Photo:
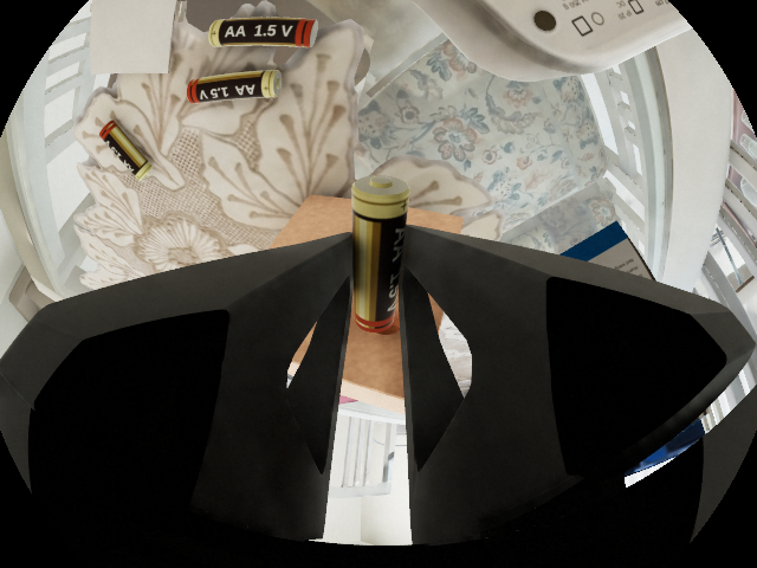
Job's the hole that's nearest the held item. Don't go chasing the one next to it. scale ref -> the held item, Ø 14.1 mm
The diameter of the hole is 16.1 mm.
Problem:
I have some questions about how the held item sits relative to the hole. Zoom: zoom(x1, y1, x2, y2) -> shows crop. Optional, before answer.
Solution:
zoom(230, 190, 470, 430)
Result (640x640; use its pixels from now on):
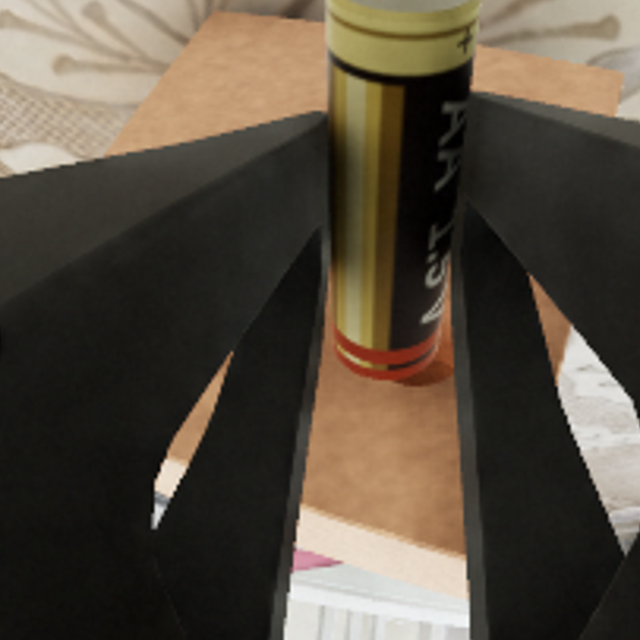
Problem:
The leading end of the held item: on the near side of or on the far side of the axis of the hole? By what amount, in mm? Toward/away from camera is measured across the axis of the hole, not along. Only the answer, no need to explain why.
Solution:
Near side, 6.3 mm
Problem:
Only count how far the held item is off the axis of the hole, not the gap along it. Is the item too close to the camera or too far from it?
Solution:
Too close
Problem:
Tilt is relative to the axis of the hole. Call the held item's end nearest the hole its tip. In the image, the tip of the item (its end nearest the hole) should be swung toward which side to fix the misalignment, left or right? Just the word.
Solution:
right
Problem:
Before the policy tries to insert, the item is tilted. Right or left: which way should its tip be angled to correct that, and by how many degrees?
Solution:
Right, 9 degrees
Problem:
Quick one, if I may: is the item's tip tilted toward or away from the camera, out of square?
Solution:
Toward
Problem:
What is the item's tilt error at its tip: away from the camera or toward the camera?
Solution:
The tip is off by 11° toward the camera.
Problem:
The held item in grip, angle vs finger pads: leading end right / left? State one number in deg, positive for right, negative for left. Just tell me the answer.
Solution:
0
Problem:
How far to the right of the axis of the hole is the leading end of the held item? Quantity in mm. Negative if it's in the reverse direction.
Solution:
-4.7
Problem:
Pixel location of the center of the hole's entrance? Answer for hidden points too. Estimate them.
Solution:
[417, 337]
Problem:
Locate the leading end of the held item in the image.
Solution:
[384, 341]
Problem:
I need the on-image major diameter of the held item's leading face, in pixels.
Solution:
107 px
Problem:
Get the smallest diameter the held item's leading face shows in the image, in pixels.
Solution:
81 px
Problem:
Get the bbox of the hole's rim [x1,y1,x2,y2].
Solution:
[364, 292, 471, 386]
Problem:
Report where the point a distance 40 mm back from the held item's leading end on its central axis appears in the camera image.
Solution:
[399, 67]
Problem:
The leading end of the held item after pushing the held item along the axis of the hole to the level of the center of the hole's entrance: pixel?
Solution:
[392, 380]
